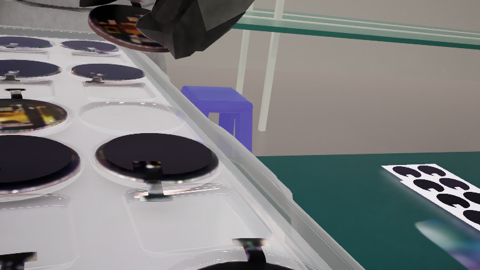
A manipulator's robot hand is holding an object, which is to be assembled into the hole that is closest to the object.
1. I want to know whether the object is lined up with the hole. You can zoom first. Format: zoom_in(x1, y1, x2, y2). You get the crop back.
zoom_in(20, 0, 210, 190)
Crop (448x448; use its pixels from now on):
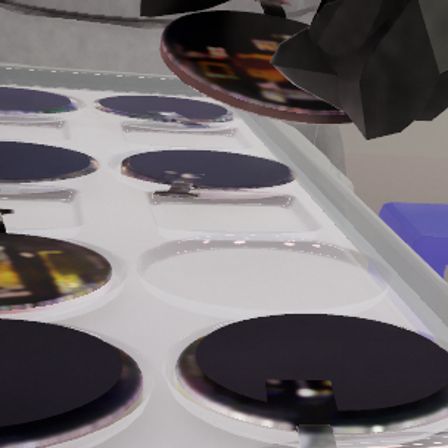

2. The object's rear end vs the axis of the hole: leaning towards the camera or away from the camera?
Towards

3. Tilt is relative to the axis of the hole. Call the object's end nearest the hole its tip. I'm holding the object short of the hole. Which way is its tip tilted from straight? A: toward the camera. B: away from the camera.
B

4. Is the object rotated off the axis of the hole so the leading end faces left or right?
Left

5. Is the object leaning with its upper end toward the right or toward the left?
Its upper end is leaning toward the right.

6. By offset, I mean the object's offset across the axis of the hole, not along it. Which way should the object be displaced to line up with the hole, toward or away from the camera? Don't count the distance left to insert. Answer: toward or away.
toward

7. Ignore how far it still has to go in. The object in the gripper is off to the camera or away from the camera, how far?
Away from the camera, 13.8 mm.
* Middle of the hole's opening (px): (266, 268)
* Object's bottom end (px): (279, 72)
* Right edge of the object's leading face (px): (391, 95)
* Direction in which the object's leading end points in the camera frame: [-0.29, 0.80, 0.52]
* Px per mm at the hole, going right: 5.2
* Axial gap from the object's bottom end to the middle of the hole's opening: 36.9 mm
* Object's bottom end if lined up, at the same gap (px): (276, 81)
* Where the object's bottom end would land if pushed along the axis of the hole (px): (269, 249)
